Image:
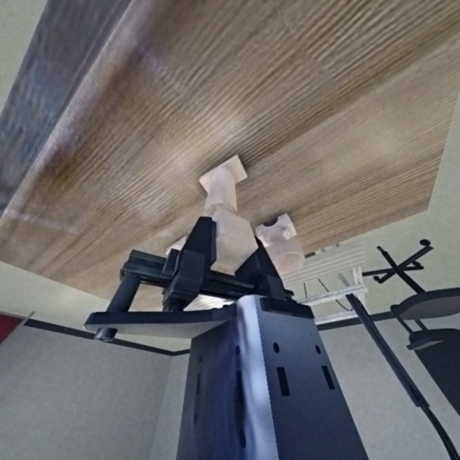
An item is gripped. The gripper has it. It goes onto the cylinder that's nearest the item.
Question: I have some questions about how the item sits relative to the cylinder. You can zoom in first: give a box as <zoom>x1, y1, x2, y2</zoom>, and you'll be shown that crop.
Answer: <zoom>180, 180, 280, 280</zoom>
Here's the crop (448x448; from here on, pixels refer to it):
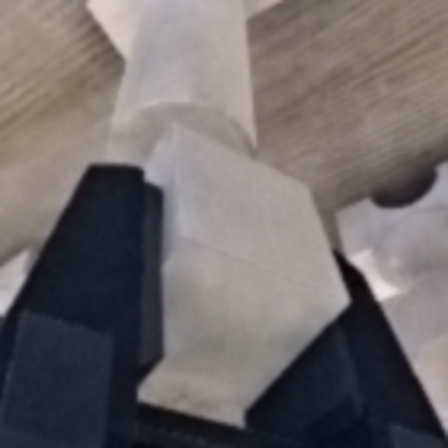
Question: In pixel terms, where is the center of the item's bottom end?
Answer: (201, 212)
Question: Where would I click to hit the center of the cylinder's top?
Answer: (181, 167)
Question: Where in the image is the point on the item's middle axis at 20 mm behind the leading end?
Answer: (211, 285)
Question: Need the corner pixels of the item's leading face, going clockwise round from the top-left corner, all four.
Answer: (171, 119), (307, 184), (225, 287), (98, 240)
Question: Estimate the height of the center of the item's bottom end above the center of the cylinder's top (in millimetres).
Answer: 8.5
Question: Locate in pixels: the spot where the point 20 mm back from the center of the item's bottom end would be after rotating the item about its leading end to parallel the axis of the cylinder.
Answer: (199, 288)
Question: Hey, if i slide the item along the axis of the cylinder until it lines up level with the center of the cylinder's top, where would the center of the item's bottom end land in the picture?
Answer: (202, 185)
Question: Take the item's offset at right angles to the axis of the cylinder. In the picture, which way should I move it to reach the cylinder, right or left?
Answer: left
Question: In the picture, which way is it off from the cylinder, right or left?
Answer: right
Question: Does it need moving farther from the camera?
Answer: No.
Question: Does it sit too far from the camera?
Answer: Yes.
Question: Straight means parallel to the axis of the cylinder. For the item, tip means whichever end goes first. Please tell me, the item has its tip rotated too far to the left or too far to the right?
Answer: Too far to the left.
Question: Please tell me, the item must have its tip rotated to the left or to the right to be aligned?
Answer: To the right.
